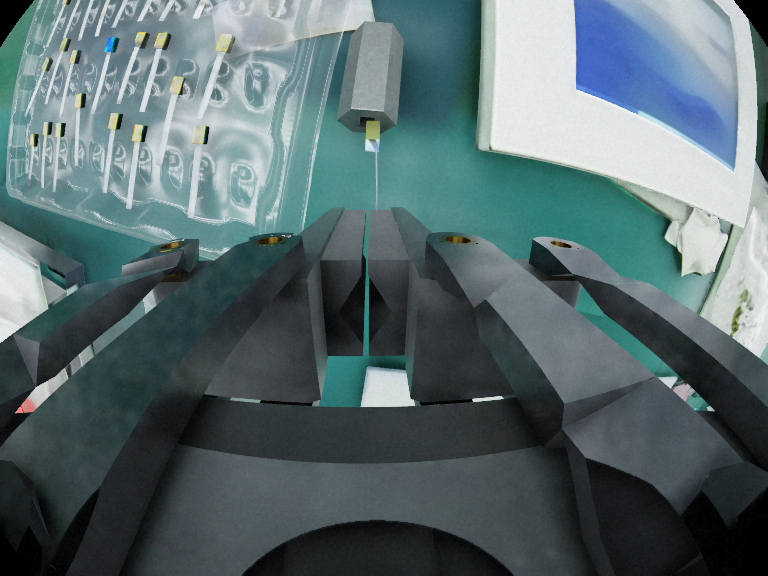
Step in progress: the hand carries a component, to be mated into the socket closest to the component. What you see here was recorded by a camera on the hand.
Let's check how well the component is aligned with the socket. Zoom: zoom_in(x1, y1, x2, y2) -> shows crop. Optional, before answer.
zoom_in(320, 100, 420, 200)
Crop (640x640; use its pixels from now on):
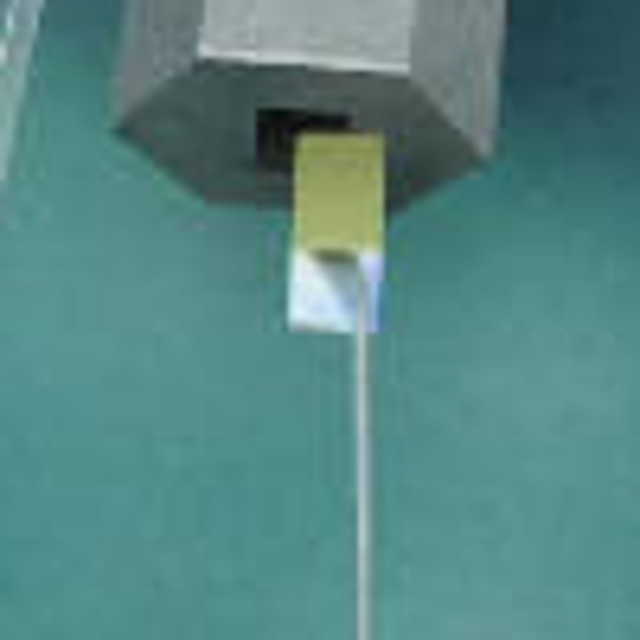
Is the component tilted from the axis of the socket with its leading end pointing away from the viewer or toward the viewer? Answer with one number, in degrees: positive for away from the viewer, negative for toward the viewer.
20
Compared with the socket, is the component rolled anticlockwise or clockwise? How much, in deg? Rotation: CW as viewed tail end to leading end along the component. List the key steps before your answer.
Across its leading end, its midline runs from [297, 172] to [380, 174]
Matched to the socket, that would run from [297, 171] to [380, 175]
So it's rolled about 1° anticlockwise
So: Anticlockwise, 1°
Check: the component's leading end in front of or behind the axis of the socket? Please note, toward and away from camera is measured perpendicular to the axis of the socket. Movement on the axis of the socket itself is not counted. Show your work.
Leading end at [338, 173], socket at [299, 143]
Gap along the axis ≈ 1.3 mm
Pushed straight in, it lands at [340, 156]
Its miss has a component of 9.7 px away from the viewer
Scale that way ≈ 6.72 px/mm
Offset = 9.7 / 6.72 = 1.4 mm
So: Behind
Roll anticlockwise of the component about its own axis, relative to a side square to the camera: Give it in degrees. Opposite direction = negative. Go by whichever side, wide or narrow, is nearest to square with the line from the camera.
-1
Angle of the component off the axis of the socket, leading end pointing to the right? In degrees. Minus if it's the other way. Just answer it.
-3
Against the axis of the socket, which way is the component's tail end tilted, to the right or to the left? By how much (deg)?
Right, 3°
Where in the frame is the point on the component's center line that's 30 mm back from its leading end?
[329, 525]
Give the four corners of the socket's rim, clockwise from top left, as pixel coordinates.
[250, 106], [350, 114], [344, 177], [251, 170]
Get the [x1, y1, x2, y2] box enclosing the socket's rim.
[250, 106, 350, 177]
